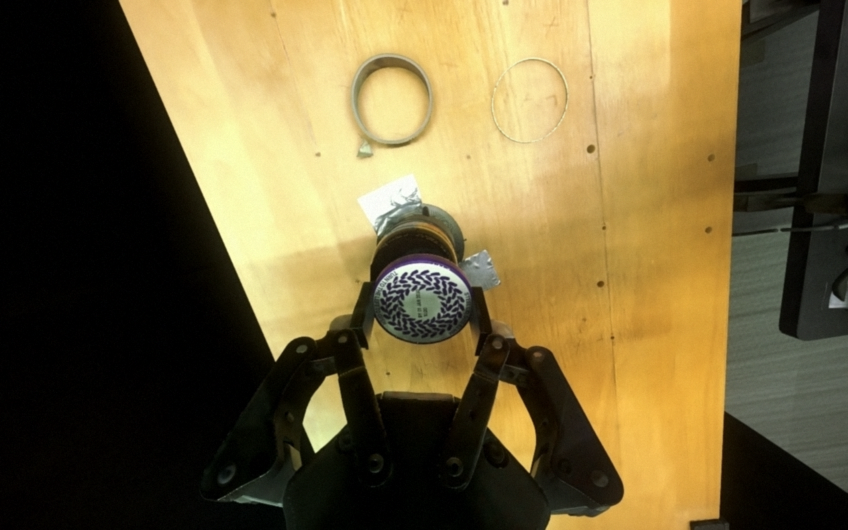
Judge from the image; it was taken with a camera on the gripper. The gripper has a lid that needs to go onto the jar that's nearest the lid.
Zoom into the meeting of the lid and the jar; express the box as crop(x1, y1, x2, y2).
crop(350, 200, 540, 390)
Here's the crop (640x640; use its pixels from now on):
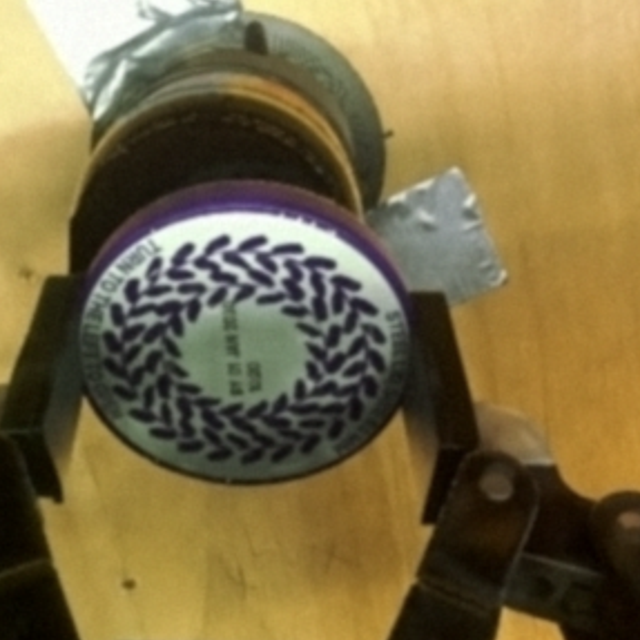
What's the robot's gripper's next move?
Swing the lid's rear end 2° left and 13° towards the camera, pivoting on its leading end. Move the lid 9.4 mm left and 8.7 mm towards the camera. Then push it straight on.
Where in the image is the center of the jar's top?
(207, 269)
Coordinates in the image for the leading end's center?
(245, 328)
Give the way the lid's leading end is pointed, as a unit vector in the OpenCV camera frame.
[0.02, -0.45, 0.89]
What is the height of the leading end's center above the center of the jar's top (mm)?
7.7
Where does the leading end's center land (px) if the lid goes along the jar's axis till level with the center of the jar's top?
(246, 315)
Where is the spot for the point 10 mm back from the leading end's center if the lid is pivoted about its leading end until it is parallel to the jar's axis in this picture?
(243, 347)
